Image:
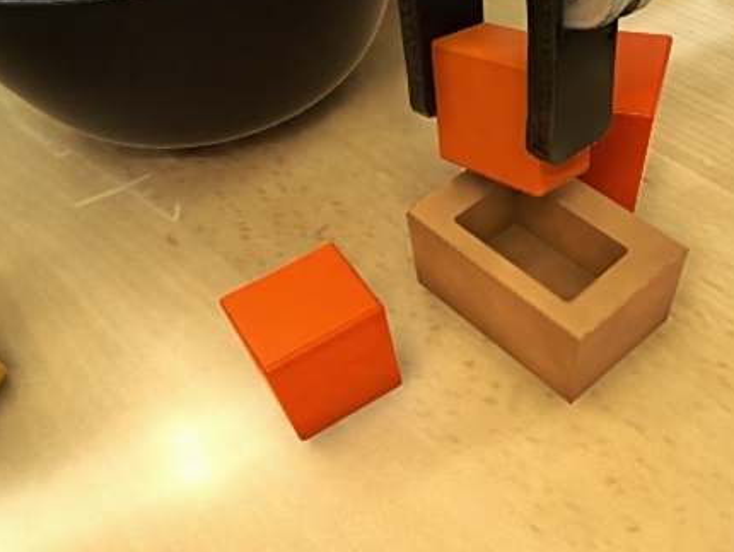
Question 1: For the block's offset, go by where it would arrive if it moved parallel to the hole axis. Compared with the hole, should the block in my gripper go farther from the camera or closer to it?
It should go closer to the camera.
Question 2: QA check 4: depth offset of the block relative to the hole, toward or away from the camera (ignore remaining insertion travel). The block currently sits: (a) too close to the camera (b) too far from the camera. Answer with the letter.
b
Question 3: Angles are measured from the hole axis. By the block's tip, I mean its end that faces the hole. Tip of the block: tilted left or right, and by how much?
Right by 3°
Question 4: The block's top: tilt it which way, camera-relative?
Toward the camera.
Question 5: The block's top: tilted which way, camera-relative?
Away from the camera.
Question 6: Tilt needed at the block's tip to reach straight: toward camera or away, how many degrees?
Away, 15°
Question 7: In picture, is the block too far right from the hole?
No
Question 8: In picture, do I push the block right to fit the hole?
Yes
